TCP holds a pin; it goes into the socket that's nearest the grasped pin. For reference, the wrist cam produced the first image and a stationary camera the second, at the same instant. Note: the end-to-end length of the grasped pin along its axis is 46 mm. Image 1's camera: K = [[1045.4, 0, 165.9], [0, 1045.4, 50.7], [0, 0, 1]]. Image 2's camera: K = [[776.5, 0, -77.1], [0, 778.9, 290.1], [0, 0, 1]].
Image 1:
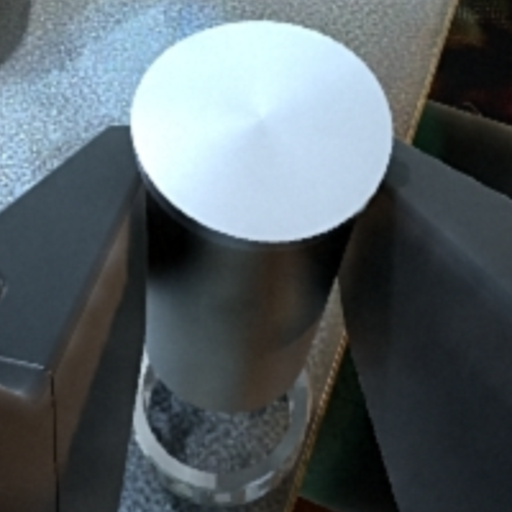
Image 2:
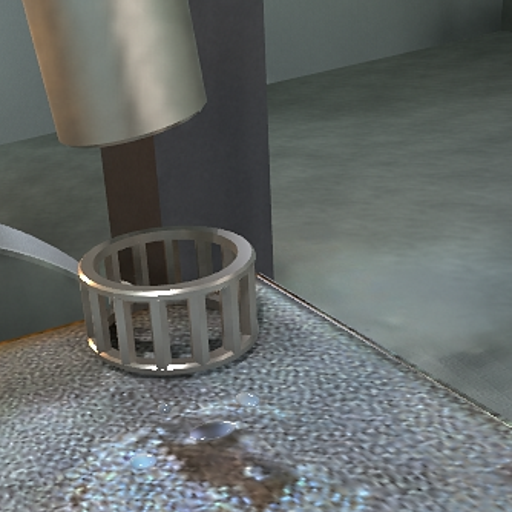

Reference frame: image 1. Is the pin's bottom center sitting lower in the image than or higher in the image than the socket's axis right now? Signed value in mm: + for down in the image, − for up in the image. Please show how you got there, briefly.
Bottom at (226, 330), socket at (218, 392)
Gap along the axis ≈ 20.3 mm
Pushed straight in, it lands at (226, 374)
Its miss has a component of 17.5 px up in the image
Scale that way ≈ 7.62 px/mm
Offset = 17.5 / 7.62 = 2.3 mm
Answer: -2.3
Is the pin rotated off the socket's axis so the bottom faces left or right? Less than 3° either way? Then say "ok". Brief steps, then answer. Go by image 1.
Bottom at (226, 330)
30 mm back along its center line: (246, 209)
If it were straight, that would be at (225, 235)
The difference has a component of 21.5 px right
At about 10.65 px/mm, that's 21.5 / 10.65 = 2.0 mm
Its tail end leans asin(2.0 / 30) = 4° that way, so its bottom points left
Answer: Left
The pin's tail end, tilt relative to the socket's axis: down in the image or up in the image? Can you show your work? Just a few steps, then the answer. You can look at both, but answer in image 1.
Bottom at (226, 330)
30 mm back along its center line: (246, 209)
If it were straight, that would be at (225, 235)
The difference has a component of 26.3 px up in the image
At about 9.98 px/mm, that's 26.3 / 9.98 = 2.6 mm
Its tail end leans asin(2.6 / 30) = 5° that way, so its bottom points down in the image
Answer: Up
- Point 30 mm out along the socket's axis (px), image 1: (215, 325)
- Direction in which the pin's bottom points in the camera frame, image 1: [-0.02, 0.60, 0.80]
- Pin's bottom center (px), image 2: (131, 122)
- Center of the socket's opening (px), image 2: (162, 256)
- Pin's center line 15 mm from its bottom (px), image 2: (106, 11)
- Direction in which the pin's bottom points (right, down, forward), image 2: [0.31, 0.88, 0.36]
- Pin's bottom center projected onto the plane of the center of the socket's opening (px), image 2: (145, 260)
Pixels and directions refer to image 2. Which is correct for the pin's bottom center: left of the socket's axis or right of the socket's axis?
Left
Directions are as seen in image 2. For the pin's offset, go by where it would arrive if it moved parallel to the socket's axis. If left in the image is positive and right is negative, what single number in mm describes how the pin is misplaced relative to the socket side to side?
+2.5 mm
